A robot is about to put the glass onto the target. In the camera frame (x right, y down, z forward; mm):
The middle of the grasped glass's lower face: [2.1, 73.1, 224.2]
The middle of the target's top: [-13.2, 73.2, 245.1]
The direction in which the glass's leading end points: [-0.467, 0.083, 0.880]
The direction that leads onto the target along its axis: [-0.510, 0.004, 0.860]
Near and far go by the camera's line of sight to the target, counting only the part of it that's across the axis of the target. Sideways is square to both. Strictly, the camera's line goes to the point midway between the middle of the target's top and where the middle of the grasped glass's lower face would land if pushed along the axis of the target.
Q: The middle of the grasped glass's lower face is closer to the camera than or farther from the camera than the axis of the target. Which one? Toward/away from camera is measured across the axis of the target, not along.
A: Farther
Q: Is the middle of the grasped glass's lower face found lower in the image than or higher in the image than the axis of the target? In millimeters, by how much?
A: Higher, 1.4 mm
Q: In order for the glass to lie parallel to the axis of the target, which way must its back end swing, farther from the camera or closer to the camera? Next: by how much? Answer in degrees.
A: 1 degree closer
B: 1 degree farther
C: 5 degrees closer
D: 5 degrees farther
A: D
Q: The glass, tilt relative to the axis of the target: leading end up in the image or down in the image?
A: Down
